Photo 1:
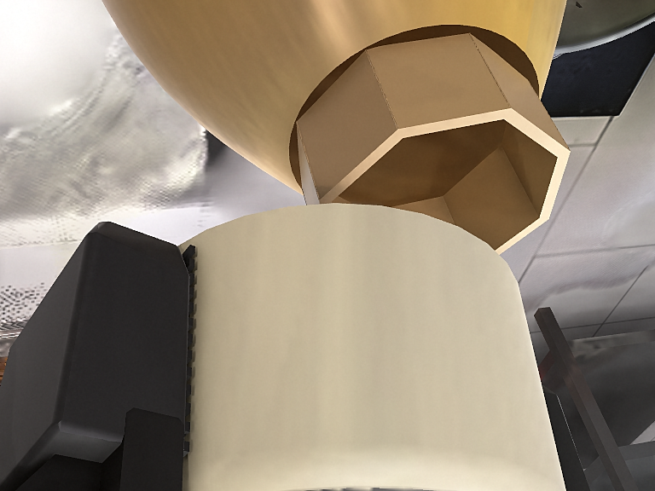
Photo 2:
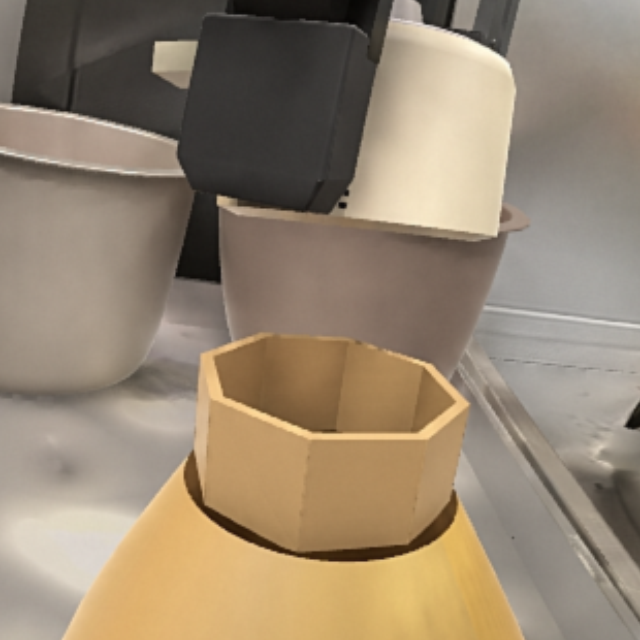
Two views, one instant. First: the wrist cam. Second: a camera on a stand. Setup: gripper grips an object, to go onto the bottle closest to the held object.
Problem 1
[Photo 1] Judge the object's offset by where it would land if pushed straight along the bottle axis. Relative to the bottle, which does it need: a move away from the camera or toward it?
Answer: away
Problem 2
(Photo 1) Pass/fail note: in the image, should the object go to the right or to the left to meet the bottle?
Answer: To the right
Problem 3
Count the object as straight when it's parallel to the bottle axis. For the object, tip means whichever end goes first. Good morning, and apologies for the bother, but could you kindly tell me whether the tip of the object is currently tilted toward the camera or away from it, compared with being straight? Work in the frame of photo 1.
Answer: Away
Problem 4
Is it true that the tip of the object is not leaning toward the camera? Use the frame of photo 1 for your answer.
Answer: Yes
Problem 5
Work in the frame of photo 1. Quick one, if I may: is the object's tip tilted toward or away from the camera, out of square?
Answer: Away
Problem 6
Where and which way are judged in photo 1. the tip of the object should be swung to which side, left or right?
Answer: left
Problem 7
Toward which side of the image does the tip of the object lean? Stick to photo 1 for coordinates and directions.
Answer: Right
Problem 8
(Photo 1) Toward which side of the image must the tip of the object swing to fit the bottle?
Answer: Left
